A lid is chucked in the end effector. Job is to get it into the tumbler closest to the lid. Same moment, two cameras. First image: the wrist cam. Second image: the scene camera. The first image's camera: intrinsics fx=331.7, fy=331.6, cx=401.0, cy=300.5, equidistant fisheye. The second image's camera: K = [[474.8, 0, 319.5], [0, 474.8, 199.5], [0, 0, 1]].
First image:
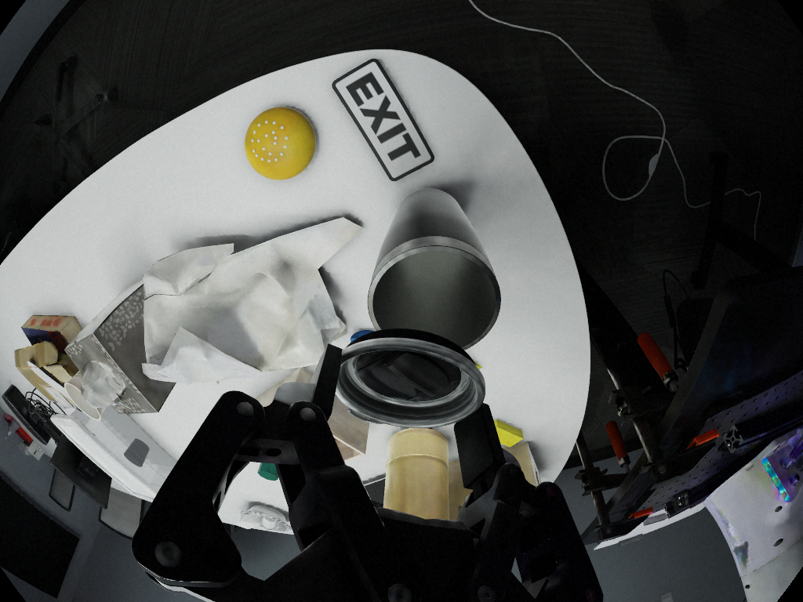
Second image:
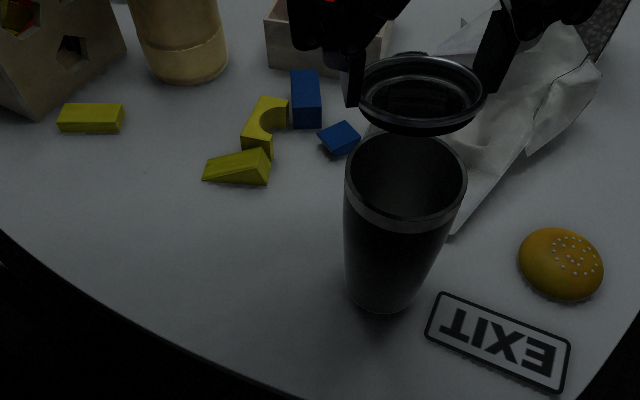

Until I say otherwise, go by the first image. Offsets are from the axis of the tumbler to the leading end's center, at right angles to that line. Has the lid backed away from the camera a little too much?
Yes

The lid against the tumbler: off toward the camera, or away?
away

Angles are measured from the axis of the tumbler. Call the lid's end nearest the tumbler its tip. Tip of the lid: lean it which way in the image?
Left

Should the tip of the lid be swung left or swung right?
It should be swung left.

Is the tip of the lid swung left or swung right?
It's swung right.

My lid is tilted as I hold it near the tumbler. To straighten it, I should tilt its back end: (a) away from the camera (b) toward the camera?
b

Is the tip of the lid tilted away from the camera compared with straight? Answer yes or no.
no

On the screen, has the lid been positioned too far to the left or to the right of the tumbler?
It has been positioned too far to the left.
